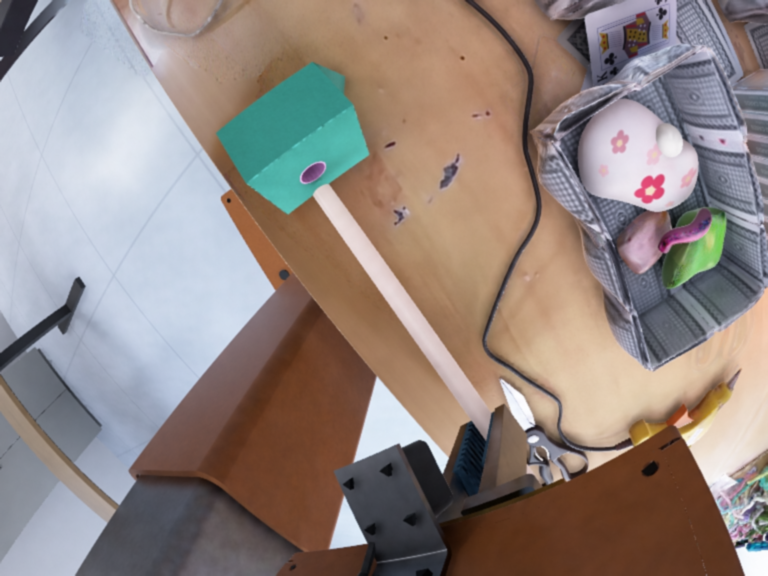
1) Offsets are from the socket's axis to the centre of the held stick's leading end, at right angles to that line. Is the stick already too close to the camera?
No
